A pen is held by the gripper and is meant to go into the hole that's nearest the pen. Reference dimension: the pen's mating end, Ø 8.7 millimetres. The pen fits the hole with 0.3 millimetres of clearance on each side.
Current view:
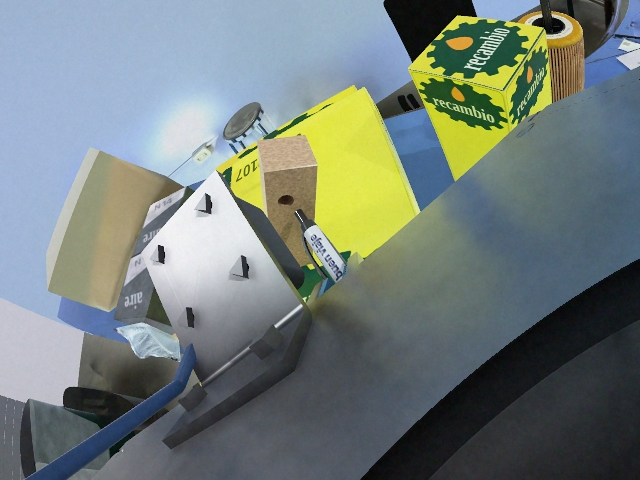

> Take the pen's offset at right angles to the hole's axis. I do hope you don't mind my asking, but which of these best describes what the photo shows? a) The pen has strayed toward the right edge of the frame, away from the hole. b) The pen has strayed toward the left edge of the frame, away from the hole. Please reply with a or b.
a
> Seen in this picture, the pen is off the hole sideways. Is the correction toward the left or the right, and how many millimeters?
Toward the left, 4.9 mm
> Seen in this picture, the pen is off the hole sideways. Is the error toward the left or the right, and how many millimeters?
Toward the right, 4.9 mm
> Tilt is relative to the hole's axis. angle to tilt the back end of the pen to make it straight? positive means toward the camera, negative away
+9°
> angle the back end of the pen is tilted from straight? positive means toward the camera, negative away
-9°
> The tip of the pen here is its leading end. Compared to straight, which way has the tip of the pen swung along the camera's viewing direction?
Toward the camera
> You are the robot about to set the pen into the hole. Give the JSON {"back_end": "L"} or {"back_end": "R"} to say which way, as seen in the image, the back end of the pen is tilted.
{"back_end": "R"}
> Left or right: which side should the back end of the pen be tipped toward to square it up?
Left
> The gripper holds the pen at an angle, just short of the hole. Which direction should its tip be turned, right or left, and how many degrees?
Right, 15 degrees
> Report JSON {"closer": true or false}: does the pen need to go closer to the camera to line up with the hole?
{"closer": true}
